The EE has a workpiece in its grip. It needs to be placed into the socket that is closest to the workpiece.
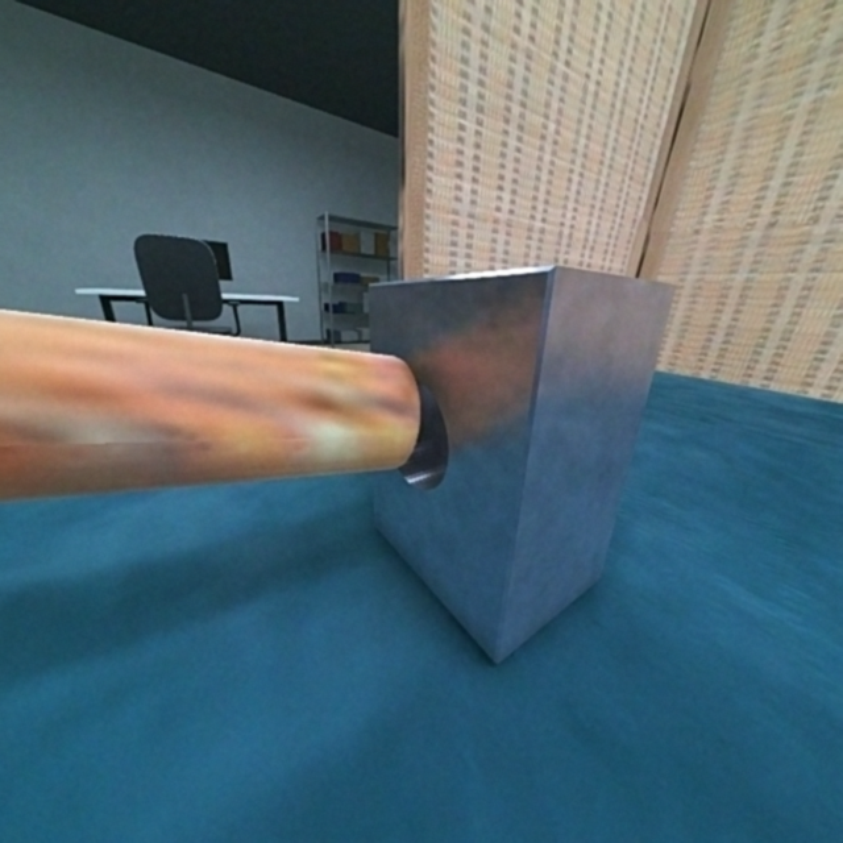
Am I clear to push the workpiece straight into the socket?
Not yet. Swing the workpiece's tail end 10° down in the image, pivoting on its leading end. Move the workpiece 5.9 mm down in the image and 0.7 mm away from the camera. Then guide it straight in.
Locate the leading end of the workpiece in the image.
x=393, y=413
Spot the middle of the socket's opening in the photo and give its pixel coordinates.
x=411, y=435
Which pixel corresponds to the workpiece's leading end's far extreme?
x=370, y=419
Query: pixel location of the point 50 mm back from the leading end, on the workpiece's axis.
x=97, y=408
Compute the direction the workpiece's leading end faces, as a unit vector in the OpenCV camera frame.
[0.84, 0.00, 0.54]
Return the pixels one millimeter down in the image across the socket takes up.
4.1
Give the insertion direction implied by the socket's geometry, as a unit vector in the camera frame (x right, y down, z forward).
[0.82, -0.17, 0.55]
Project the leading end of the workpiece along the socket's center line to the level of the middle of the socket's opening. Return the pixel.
x=408, y=410
